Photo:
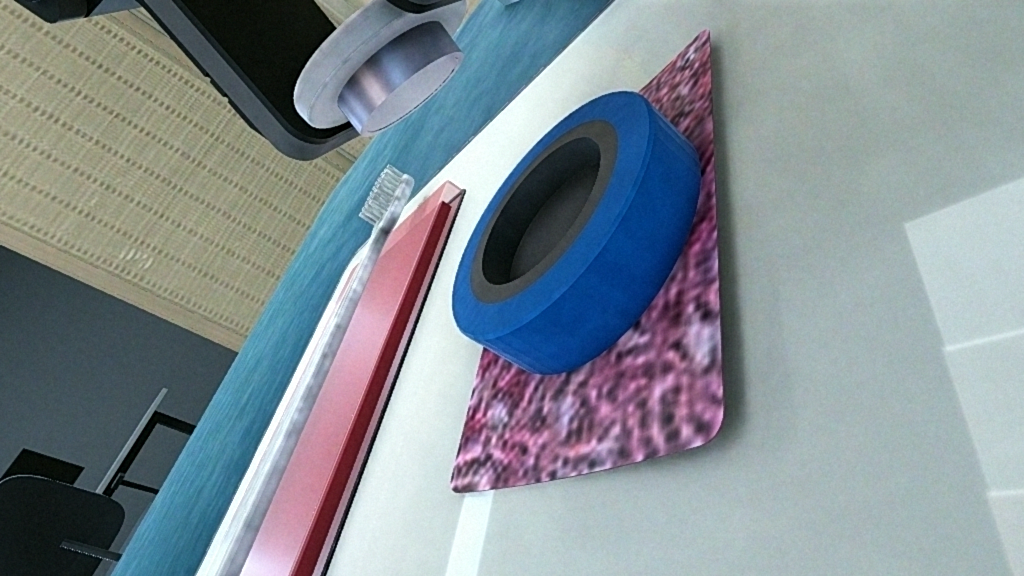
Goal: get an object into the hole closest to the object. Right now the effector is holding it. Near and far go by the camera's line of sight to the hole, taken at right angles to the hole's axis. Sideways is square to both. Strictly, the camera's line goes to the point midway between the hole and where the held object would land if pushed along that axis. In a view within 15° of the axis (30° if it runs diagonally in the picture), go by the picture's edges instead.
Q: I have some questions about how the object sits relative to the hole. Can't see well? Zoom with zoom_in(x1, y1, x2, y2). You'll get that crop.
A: zoom_in(330, 0, 760, 430)
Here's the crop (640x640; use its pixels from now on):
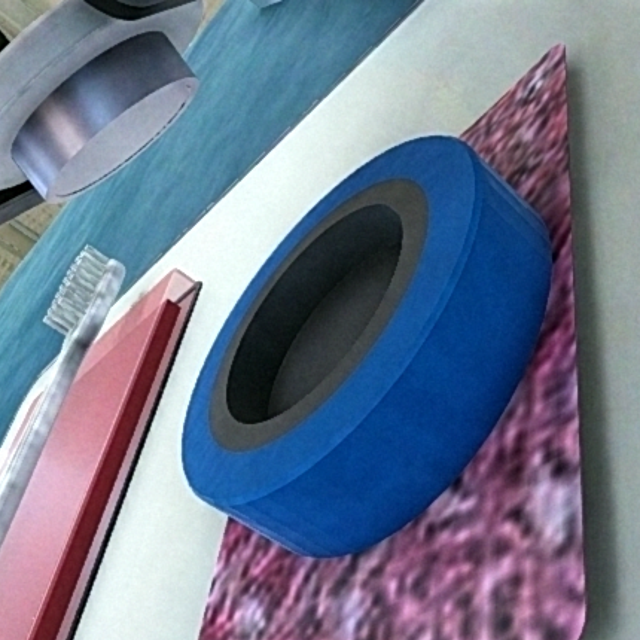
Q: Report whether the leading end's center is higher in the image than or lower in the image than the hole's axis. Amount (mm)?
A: 2.4 mm higher
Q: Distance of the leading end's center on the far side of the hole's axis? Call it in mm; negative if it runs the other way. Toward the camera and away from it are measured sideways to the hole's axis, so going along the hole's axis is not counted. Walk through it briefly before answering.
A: Leading end at (123, 143), hole at (306, 312)
Gap along the axis ≈ 27.5 mm
Pushed straight in, it lands at (324, 299)
Its miss has a component of 7.0 px towards the camera
Scale that way ≈ 3.3 px/mm
Offset = 7.0 / 3.3 = 2.1 mm
=> -2.1
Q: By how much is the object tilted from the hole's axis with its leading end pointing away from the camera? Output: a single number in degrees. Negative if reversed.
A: -17
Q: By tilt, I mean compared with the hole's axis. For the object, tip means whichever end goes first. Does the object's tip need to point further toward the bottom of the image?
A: No
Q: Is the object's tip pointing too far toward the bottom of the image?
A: Yes
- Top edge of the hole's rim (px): (387, 205)
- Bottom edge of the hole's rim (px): (230, 414)
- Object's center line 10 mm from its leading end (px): (57, 56)
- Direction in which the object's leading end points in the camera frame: [0.60, 0.78, 0.18]
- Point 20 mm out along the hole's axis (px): (167, 207)
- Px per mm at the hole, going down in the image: 8.6
